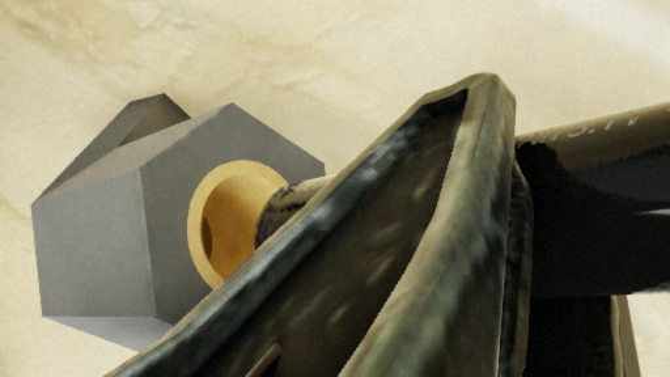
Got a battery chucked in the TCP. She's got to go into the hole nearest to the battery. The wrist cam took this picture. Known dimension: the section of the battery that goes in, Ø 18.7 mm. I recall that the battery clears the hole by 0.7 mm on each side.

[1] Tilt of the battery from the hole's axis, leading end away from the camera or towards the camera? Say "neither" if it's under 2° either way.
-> neither

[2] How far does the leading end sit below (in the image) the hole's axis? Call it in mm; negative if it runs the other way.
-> 3.0

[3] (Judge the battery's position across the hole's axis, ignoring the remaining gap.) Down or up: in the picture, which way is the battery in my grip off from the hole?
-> down

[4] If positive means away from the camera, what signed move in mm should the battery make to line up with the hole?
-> +2.6 mm

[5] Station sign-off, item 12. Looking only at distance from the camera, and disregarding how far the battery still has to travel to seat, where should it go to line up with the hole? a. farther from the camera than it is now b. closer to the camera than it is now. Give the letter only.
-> a

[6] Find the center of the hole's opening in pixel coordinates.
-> (250, 230)

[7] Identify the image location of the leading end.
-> (297, 242)

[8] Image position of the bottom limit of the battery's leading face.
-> (305, 301)

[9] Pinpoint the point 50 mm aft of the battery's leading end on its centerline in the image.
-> (600, 210)

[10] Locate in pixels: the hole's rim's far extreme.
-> (294, 225)

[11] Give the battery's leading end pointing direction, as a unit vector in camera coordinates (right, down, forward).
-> [-0.66, 0.12, 0.74]

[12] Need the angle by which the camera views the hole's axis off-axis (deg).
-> 36°

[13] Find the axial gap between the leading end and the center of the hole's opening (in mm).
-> 15.7 mm

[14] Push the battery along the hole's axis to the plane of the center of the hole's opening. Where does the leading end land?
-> (239, 249)
